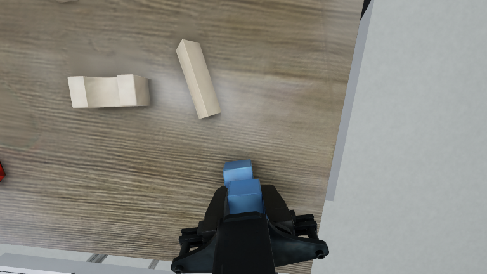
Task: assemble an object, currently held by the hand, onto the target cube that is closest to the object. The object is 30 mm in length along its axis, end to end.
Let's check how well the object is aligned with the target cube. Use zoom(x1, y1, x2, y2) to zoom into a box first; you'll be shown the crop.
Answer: zoom(190, 140, 290, 240)
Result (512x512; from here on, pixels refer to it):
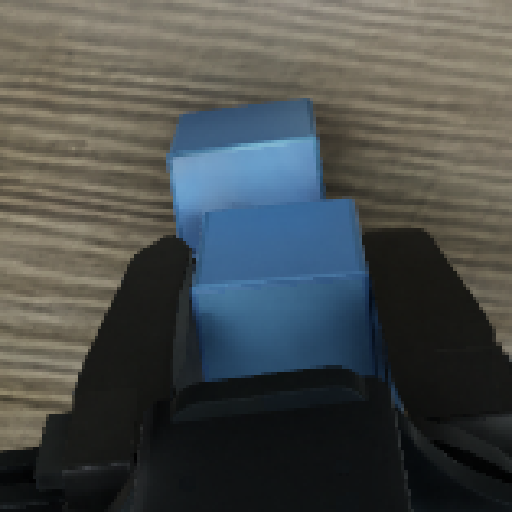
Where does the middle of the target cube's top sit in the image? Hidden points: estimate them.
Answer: (251,219)
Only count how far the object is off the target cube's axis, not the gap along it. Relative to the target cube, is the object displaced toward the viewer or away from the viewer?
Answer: Away from the viewer
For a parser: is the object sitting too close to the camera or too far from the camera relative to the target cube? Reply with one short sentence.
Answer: It is too far from the camera.
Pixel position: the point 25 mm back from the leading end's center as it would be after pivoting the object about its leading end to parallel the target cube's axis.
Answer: (288,333)
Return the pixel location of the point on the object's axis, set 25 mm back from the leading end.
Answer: (287,342)
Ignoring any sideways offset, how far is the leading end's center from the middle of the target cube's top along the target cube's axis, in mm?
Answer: 3 mm
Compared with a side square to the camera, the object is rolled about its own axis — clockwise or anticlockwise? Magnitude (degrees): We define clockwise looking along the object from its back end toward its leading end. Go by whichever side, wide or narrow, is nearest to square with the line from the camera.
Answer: Anticlockwise, 5 degrees
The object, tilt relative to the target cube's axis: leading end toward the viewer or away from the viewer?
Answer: Toward
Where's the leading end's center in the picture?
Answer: (286,270)
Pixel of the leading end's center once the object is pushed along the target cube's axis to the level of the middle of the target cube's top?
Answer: (286,263)
